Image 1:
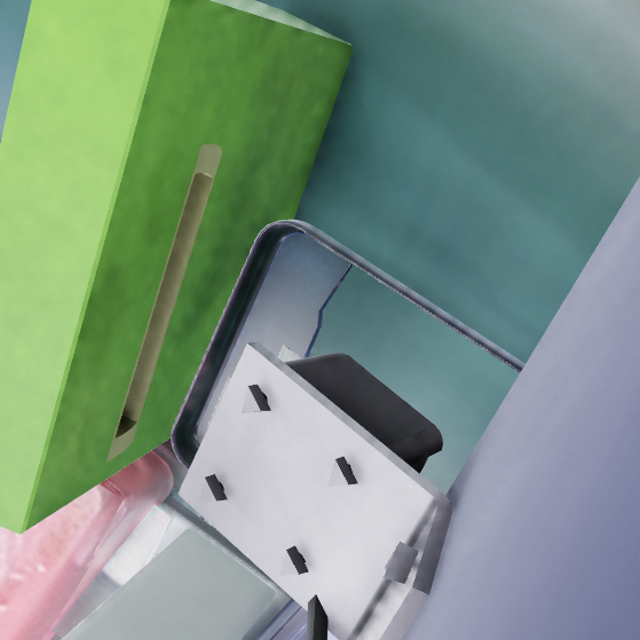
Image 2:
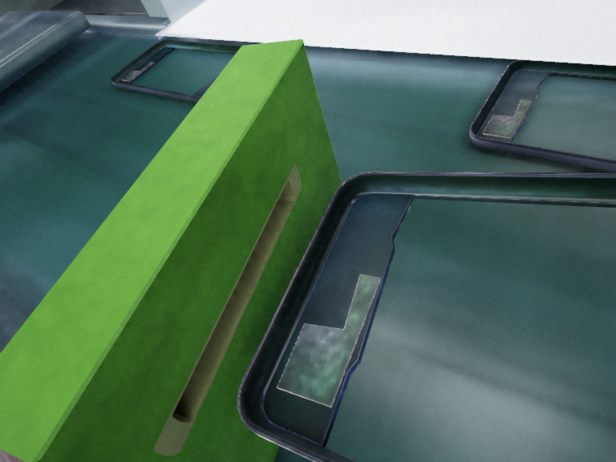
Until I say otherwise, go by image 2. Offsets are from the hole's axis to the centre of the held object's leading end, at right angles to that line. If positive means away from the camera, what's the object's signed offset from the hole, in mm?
-2 mm

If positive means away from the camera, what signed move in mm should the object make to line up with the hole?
+2 mm

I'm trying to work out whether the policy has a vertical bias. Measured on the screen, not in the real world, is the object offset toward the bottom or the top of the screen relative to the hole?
Top

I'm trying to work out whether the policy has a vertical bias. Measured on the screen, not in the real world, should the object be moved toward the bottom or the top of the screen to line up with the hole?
Bottom

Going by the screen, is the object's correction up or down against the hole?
The correction is down on the screen.

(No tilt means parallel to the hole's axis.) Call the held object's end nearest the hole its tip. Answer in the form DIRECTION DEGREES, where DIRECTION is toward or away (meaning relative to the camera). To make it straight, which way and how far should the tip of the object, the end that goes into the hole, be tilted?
toward 9

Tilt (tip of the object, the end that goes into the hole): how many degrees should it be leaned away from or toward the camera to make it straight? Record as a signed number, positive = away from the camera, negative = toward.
-9°

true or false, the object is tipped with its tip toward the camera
false
